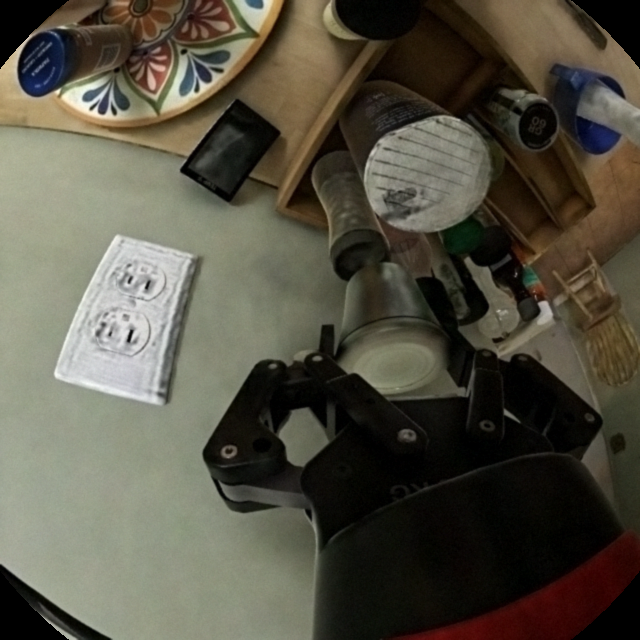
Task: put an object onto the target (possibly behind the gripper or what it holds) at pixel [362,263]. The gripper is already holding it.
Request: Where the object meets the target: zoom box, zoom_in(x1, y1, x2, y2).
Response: zoom_in(260, 210, 480, 430)
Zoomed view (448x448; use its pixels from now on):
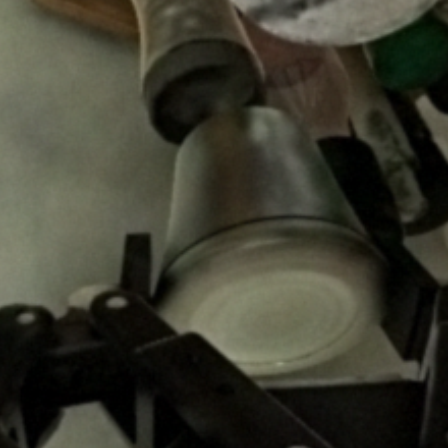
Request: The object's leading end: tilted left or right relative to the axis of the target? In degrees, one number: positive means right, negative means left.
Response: 2
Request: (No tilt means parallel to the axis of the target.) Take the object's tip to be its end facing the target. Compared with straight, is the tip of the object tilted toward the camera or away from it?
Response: The tip is tilted 10° away from the camera.
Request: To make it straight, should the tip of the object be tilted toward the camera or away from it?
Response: The tip should be tilted 10° toward the camera.
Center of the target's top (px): (208, 109)
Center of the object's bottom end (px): (247, 165)
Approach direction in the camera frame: [-0.06, -0.83, 0.56]
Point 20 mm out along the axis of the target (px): (217, 150)
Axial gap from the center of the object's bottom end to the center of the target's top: 29 mm
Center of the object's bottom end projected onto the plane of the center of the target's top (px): (232, 104)
